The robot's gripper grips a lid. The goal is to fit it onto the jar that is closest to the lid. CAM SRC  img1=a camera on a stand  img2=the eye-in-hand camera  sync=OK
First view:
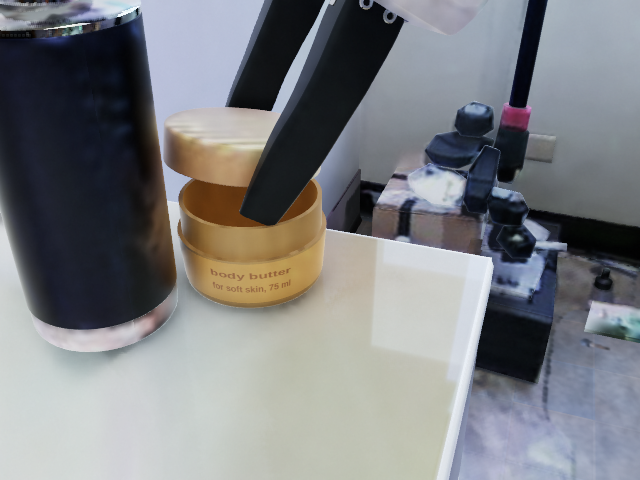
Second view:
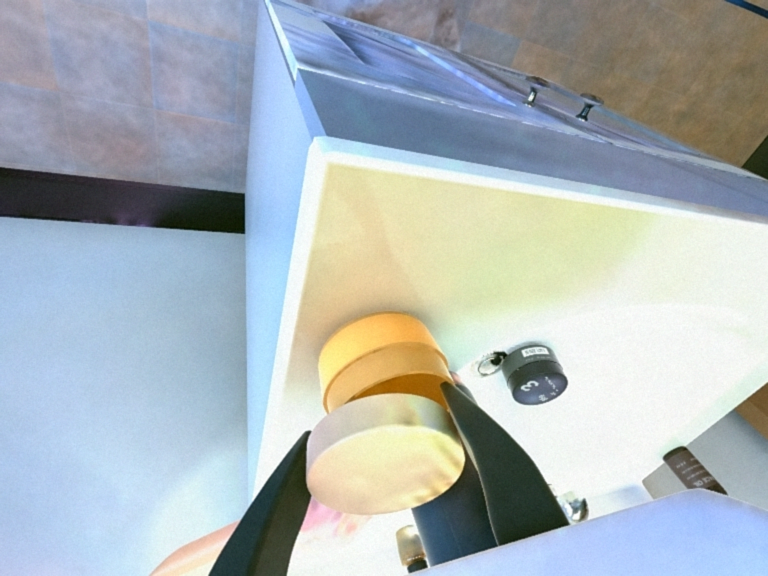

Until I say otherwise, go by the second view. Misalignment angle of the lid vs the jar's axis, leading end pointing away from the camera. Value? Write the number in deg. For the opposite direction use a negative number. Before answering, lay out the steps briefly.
Leading end at (382, 442)
10 mm back along its center line: (385, 461)
If it were straight, that would be at (388, 461)
The difference has a component of 1.1 px closer to the camera
At about 0.94 px/mm, that's 1.1 / 0.94 = 1.2 mm
Its tail end leans asin(1.2 / 10) = 7° that way, so its leading end points farther from the camera
=> 7

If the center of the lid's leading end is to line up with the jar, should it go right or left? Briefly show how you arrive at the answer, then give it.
Leading end at (382, 442), jar at (396, 413)
Gap along the axis ≈ 10.5 mm
Pushed straight on, it lands at (376, 423)
Its miss has a component of 22.7 px left
Scale that way ≈ 1.99 px/mm
Offset = 22.7 / 1.99 = 11.4 mm
=> Right

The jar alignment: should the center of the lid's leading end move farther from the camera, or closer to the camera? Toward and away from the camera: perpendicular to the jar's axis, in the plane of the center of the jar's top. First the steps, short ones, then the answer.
The second view: leading end at (382, 442), jar at (396, 413)
The first view: leading end at (242, 162), jar at (250, 193)
Let g be the gap along the axis, d the offset away from the second view's camera, and s the offset to the right in the second view
s ≈ -11.4 mm
In the second view it looks 10.2 mm out along the axis: 0.87 g + 0.49 d + 0.02 s = 10.2
In the first view it looks -2.7 mm across the axis (right is positive): -1.0 d + 0.01 s = -2.7
Solving: g = 10.5 mm, d = 2.6 mm
=> Closer

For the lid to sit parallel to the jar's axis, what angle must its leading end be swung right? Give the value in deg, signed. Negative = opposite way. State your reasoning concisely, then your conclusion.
Leading end at (382, 442)
10 mm back along its center line: (385, 461)
If it were straight, that would be at (388, 461)
The difference has a component of 2.9 px left
At about 2.16 px/mm, that's 2.9 / 2.16 = 1.3 mm
Its tail end leans asin(1.3 / 10) = 7° that way, so its leading end points right
=> -7
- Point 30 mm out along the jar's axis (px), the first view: (247, 131)
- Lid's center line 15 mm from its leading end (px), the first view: (244, 130)
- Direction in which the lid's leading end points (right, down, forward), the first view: [-0.11, 0.92, 0.39]
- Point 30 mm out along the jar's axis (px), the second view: (417, 470)
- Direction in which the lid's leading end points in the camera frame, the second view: [-0.14, -0.58, 0.81]
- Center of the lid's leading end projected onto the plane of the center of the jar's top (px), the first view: (244, 182)
